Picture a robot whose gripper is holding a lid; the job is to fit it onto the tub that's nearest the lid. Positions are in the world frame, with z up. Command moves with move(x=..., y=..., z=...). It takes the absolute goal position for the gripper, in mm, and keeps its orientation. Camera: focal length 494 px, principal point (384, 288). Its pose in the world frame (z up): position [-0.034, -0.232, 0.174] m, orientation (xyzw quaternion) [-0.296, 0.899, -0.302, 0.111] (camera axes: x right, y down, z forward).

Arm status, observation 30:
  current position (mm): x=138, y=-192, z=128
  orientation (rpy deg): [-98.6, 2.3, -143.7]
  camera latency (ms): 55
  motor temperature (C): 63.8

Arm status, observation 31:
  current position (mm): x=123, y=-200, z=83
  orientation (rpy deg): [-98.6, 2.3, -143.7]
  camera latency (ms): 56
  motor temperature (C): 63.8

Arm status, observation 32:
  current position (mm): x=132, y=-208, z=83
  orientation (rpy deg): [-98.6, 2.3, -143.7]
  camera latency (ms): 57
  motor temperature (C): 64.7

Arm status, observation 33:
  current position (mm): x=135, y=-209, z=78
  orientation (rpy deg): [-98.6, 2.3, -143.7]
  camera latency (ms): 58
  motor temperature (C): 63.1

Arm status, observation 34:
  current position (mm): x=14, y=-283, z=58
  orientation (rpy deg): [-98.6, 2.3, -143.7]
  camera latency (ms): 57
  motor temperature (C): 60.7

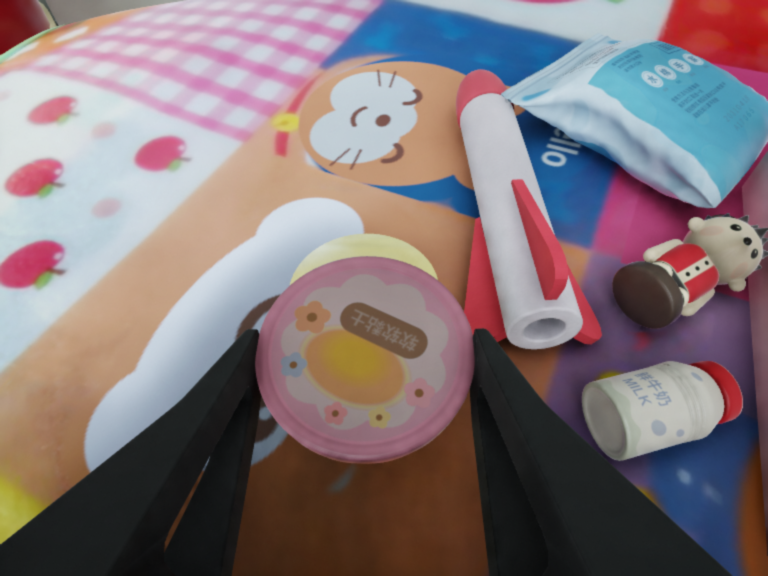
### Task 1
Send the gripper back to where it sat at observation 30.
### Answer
move(x=138, y=-192, z=128)

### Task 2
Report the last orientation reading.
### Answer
[-98.6, 2.3, -143.7]

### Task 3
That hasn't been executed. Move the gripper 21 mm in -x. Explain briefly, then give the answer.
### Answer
Now at x=14, y=-283, z=58
Move by x=-21, y=0, z=0
x: 14 - 21 = -7
y: -283 + 0 = -283
z: 58 + 0 = 58
Answer: move(x=-7, y=-283, z=58)
